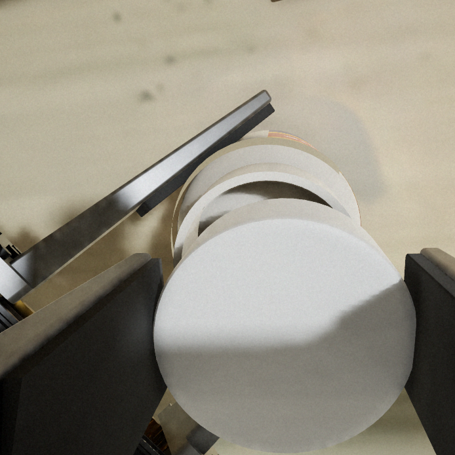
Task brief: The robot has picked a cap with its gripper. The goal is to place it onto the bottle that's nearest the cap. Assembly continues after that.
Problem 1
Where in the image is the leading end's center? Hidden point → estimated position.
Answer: (283, 308)
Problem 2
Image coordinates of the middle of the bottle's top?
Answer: (267, 268)
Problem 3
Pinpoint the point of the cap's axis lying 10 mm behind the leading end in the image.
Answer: (284, 327)
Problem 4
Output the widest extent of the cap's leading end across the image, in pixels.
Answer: 220
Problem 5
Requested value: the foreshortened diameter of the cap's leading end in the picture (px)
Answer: 202
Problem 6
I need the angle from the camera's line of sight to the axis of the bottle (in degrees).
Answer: 20.0
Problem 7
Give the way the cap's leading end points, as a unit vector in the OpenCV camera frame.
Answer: [0.03, -0.34, 0.94]
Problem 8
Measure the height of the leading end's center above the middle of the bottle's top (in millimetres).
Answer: 5.8
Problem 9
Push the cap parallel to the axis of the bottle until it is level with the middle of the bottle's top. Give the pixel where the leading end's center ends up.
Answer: (283, 298)
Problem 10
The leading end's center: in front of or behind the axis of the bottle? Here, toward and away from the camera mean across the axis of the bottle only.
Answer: Behind
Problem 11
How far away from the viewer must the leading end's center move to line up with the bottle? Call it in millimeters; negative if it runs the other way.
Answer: -8.0
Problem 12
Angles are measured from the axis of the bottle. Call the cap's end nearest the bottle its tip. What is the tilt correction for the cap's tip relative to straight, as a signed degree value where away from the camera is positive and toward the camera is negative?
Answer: -1.7°
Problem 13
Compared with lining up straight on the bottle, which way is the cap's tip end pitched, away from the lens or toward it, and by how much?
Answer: Away from the lens, 1.7°
